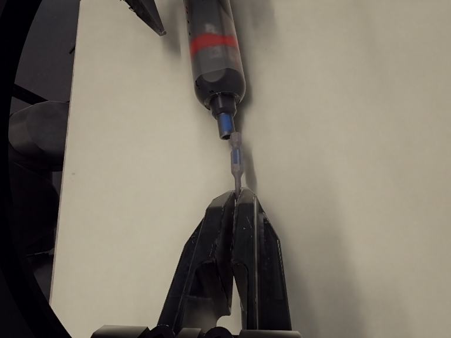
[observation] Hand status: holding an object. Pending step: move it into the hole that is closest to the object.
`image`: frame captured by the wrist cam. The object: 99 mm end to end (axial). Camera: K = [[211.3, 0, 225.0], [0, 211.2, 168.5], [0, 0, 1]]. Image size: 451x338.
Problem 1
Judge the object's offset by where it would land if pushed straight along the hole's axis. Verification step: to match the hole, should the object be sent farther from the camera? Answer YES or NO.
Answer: YES

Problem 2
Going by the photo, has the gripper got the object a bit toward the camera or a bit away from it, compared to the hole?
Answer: A bit toward the camera, 4.9 mm.

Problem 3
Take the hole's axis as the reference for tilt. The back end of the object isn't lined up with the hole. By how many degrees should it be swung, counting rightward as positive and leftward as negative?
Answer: +6°

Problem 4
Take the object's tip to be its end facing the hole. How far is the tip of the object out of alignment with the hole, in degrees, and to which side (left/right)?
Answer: 6 degrees, right

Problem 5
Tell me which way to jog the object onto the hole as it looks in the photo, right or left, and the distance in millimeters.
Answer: Left, 5.0 millimeters

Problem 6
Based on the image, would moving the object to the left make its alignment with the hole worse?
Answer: No

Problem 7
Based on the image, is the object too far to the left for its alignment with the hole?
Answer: No

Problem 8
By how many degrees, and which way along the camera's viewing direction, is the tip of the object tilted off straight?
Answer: 12° away from the camera

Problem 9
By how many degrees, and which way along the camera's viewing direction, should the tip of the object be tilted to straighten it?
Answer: 12° toward the camera
